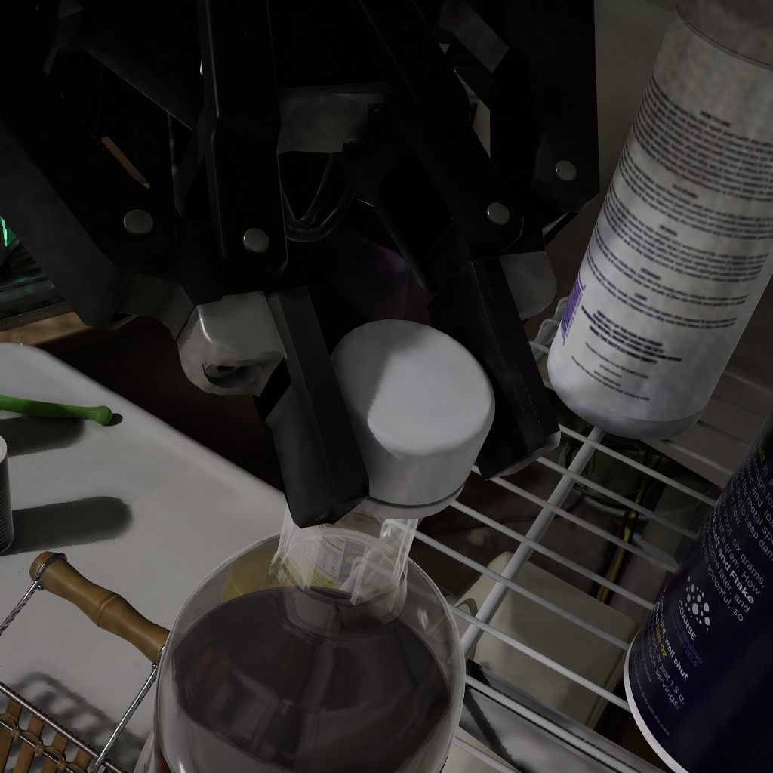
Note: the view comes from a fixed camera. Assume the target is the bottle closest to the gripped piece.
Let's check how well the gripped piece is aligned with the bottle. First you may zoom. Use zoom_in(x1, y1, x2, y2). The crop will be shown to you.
zoom_in(230, 320, 510, 600)
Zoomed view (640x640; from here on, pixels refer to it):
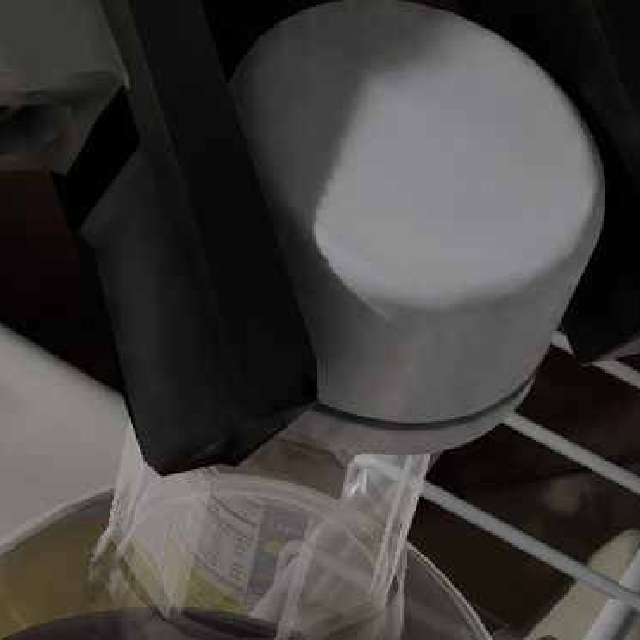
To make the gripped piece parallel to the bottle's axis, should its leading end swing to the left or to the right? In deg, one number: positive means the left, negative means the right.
-6
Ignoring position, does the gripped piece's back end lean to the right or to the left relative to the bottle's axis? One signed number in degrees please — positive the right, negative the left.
6
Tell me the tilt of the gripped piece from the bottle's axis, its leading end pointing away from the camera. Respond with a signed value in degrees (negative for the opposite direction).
6
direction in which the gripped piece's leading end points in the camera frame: [-0.26, 0.63, 0.73]
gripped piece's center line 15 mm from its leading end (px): (408,180)
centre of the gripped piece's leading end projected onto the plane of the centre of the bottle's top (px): (338,374)
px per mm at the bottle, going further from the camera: 8.9
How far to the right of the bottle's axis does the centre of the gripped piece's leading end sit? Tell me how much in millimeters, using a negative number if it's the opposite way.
3.4
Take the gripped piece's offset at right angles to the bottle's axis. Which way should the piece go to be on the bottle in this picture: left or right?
left
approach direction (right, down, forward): [-0.18, 0.73, 0.66]
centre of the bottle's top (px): (290,399)
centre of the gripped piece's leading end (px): (359,293)
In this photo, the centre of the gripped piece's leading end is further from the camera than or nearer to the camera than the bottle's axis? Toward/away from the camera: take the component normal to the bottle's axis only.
further
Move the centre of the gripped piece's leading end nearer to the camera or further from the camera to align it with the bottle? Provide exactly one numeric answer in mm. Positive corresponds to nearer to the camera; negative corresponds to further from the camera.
4.1
